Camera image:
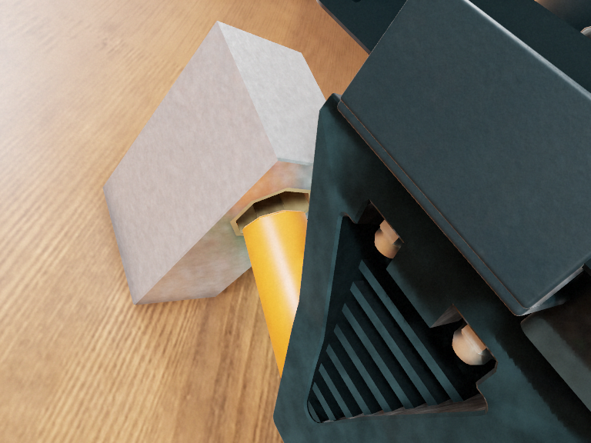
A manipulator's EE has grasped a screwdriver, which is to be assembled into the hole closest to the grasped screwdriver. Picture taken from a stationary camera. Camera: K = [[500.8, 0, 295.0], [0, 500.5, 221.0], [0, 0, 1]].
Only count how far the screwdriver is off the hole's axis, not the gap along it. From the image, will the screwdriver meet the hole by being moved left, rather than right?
No
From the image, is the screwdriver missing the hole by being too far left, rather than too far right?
Yes
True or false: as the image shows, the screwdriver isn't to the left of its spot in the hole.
False
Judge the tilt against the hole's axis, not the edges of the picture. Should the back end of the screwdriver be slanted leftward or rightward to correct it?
It should be slanted rightward.
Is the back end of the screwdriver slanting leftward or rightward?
It slants leftward.
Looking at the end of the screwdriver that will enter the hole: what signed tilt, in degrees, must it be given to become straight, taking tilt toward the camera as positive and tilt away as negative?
-5°
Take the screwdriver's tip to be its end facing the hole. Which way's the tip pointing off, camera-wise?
Toward the camera.
